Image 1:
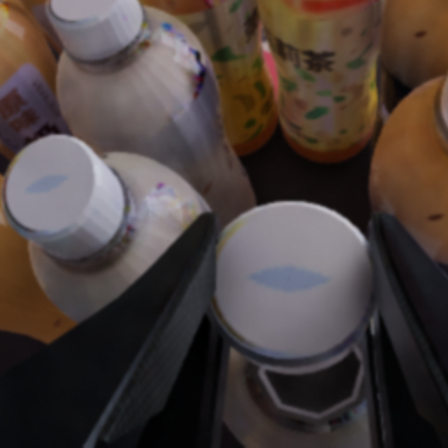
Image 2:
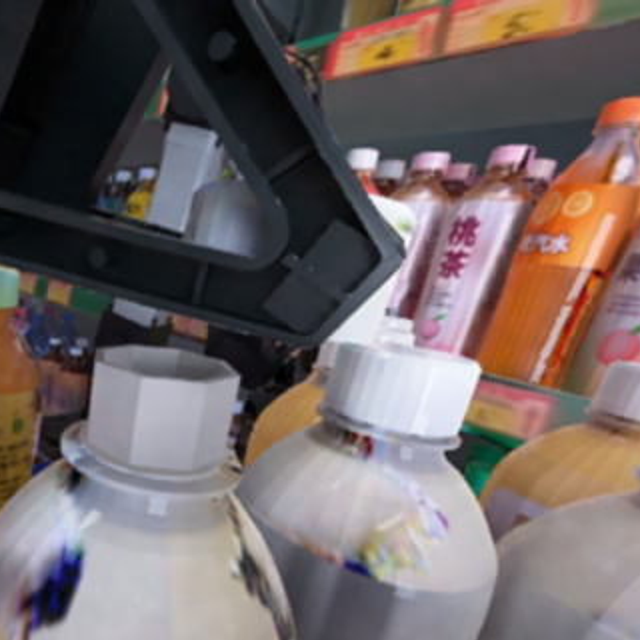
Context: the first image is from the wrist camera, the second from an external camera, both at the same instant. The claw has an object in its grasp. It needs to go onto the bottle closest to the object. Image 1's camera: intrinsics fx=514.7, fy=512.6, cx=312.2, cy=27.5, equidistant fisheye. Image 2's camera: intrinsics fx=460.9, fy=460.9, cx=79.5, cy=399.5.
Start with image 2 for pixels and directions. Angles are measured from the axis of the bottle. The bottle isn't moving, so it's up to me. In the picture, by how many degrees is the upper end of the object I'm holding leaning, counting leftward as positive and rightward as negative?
-3°
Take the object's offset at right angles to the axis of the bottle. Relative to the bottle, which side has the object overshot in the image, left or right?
Right
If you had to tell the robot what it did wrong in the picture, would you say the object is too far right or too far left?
I'd say it's too far right.
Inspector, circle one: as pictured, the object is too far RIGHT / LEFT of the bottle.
Right
